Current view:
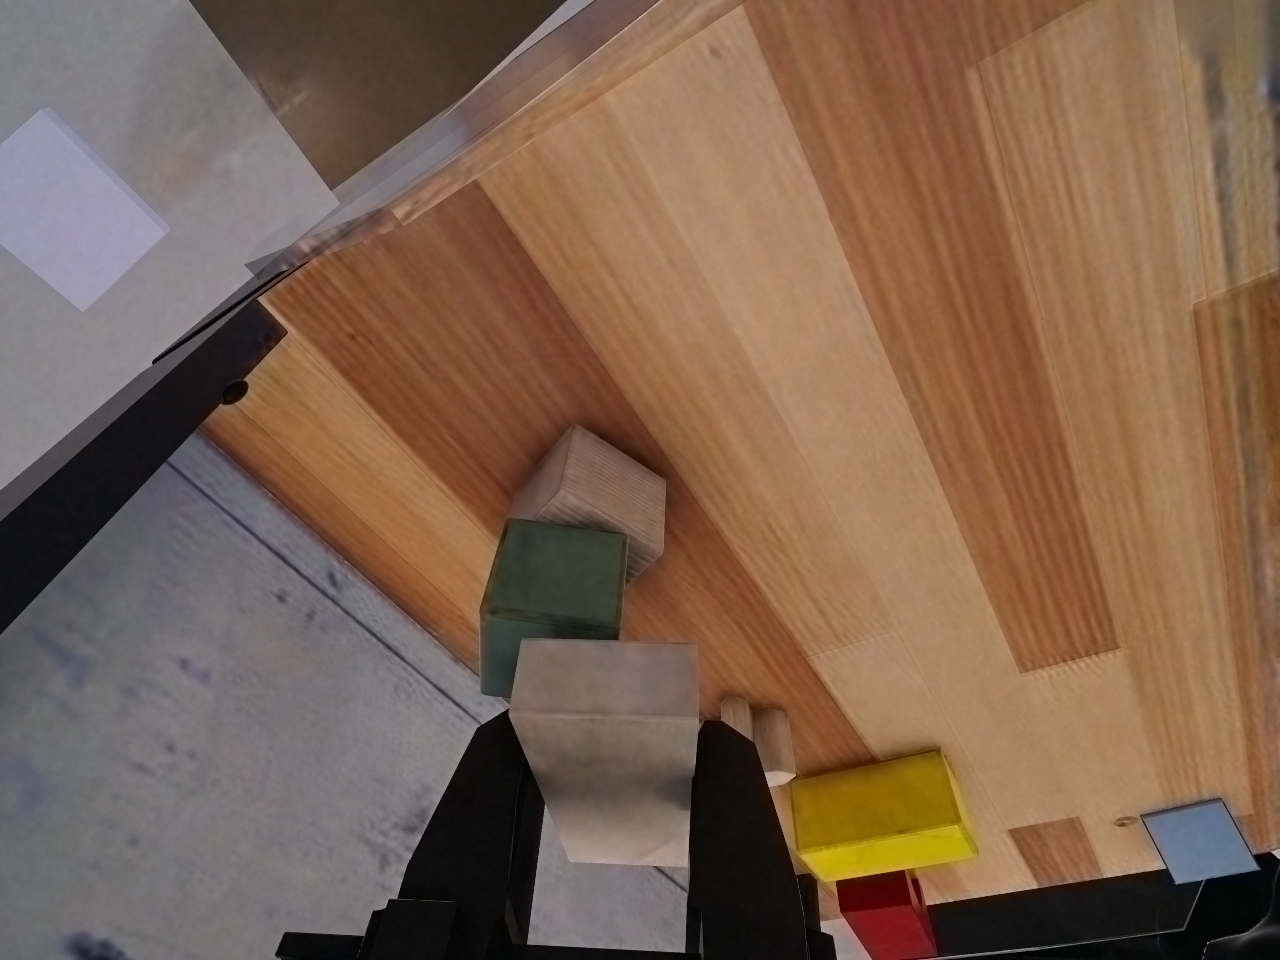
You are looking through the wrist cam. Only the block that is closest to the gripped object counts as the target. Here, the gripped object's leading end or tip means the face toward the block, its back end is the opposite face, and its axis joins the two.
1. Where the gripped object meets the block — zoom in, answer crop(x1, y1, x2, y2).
crop(510, 440, 1030, 960)
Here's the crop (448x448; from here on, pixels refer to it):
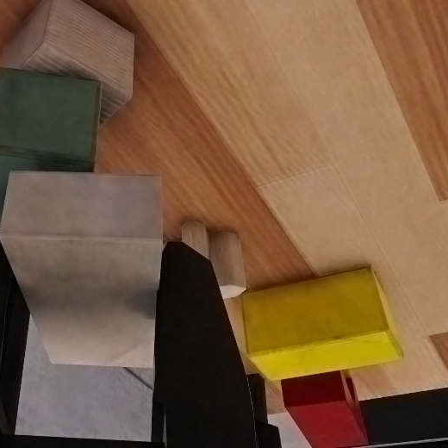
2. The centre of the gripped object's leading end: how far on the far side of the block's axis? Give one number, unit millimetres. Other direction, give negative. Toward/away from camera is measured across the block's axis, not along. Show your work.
Leading end at (96, 259), block at (30, 194)
Gap along the axis ≈ 8.5 mm
Pushed straight on, it lands at (99, 229)
Its miss has a component of 27.1 px away from the camera
Scale that way ≈ 2.33 px/mm
Offset = 27.1 / 2.33 = 11.6 mm
Final answer: 11.6
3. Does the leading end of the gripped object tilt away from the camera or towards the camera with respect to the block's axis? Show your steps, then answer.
Leading end at (96, 259)
10 mm back along its center line: (94, 301)
If it were straight, that would be at (93, 298)
The difference has a component of 3.6 px away from the camera
At about 2.14 px/mm, that's 3.6 / 2.14 = 1.7 mm
Its back end leans asin(1.7 / 10) = 10° that way, so its leading end points towards the camera
Final answer: towards
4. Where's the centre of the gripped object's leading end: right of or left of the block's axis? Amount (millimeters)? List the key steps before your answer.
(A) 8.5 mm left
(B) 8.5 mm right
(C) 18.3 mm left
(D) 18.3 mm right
Leading end at (96, 259), block at (30, 194)
Gap along the axis ≈ 8.5 mm
Pushed straight on, it lands at (99, 229)
Its miss has a component of 72.3 px right
Scale that way ≈ 3.95 px/mm
Offset = 72.3 / 3.95 = 18.3 mm
Final answer: D
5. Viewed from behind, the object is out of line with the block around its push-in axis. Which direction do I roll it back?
Clockwise
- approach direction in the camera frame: [0.05, -0.63, 0.78]
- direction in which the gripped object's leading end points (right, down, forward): [0.05, -0.75, 0.66]
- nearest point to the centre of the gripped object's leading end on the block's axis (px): (25, 224)
